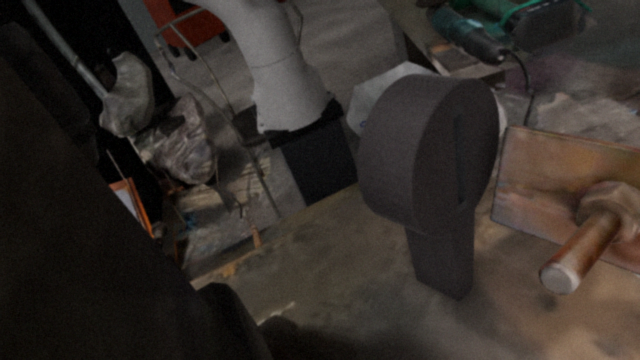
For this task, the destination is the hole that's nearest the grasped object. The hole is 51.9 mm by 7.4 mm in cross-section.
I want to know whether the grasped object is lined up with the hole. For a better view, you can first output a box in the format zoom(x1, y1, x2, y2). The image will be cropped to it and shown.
zoom(390, 30, 640, 280)
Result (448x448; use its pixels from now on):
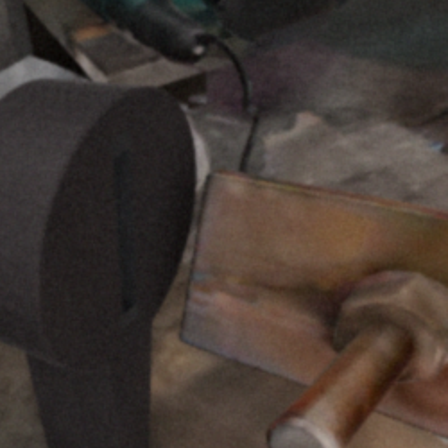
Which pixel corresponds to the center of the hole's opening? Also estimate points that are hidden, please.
(126, 236)
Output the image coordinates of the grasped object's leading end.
(195, 258)
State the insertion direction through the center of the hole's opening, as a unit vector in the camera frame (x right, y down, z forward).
[-0.66, -0.25, 0.71]
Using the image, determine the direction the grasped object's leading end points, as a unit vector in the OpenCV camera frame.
[-0.67, -0.28, 0.69]
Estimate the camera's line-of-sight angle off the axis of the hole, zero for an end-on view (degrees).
63
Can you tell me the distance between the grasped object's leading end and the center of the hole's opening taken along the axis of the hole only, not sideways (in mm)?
17.1
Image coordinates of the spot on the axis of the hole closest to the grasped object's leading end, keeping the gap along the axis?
(184, 250)
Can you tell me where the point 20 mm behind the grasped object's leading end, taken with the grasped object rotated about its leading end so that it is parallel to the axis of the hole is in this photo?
(271, 277)
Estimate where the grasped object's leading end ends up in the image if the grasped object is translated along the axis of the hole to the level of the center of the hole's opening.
(138, 244)
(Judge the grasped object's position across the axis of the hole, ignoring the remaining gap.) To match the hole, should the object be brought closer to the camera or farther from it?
Closer
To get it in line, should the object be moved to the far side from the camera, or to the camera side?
To the camera side, 8.5 mm.
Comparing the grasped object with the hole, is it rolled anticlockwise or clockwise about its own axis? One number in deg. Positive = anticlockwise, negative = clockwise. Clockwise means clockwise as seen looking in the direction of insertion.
-13
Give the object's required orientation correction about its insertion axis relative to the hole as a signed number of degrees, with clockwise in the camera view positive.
-13°
